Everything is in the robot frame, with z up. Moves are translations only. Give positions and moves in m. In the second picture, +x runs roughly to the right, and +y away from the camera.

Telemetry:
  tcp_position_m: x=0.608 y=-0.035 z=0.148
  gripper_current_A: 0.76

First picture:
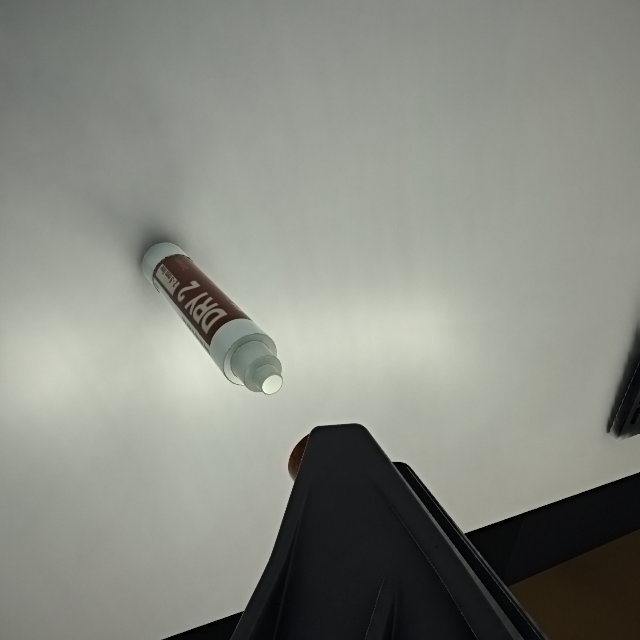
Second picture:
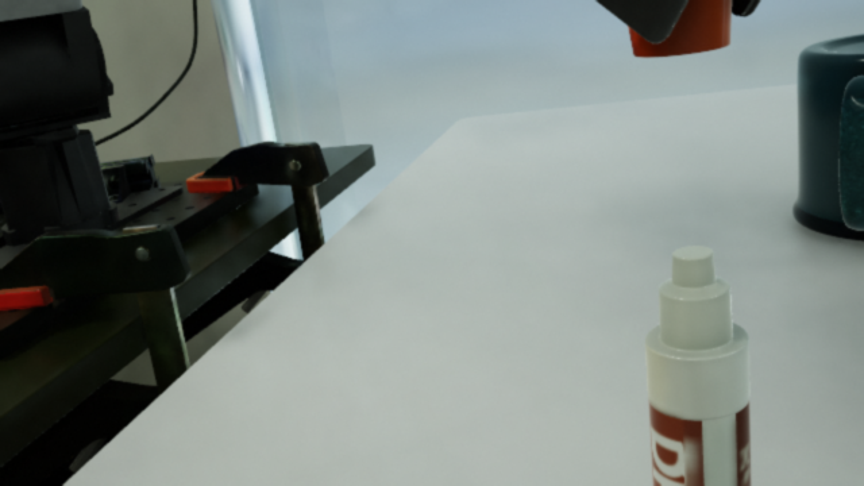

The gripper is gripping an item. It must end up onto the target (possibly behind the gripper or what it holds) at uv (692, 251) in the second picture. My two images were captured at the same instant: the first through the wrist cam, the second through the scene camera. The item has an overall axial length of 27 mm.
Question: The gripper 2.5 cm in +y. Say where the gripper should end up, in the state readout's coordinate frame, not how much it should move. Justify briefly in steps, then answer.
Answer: Now at x=0.608 y=-0.035 z=0.148
Move by x=0.000 y=0.025 z=0.000
x: 0.608 + 0.000 = 0.608
y: -0.035 + 0.025 = -0.010
z: 0.148 + 0.000 = 0.148
=> x=0.608 y=-0.010 z=0.148

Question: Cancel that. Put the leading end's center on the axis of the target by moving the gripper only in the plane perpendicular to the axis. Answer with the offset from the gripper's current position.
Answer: x=-0.001 y=-0.005 z=0.000
